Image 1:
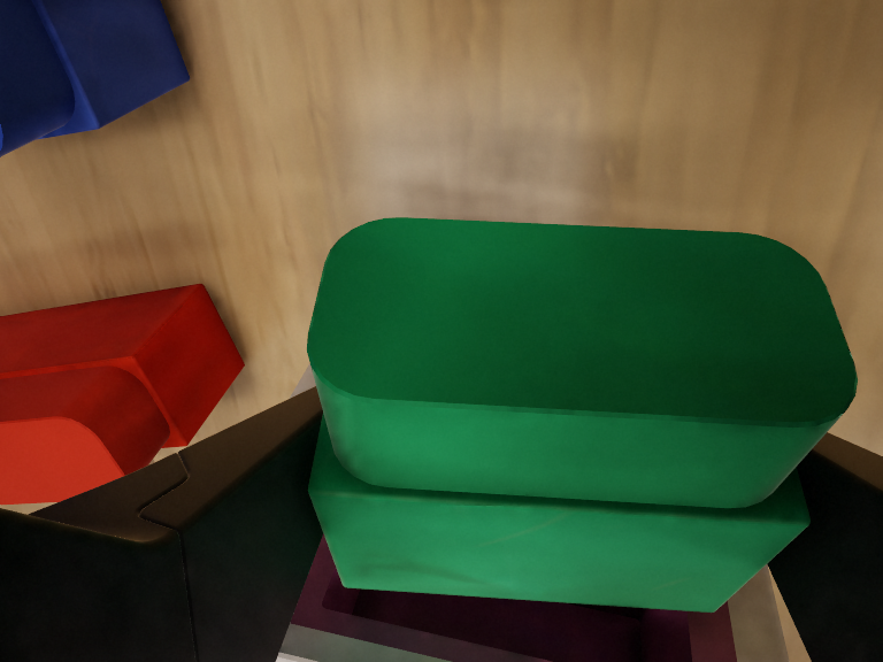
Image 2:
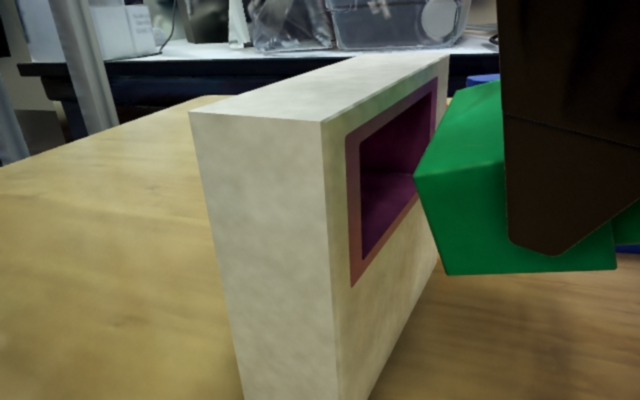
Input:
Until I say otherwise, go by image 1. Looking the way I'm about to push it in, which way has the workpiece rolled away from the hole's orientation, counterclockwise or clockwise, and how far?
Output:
Counterclockwise, 8.0°.

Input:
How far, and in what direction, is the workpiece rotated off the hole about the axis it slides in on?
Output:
8.0 degrees counterclockwise

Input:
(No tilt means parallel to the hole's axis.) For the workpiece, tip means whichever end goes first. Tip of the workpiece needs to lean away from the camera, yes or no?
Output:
No
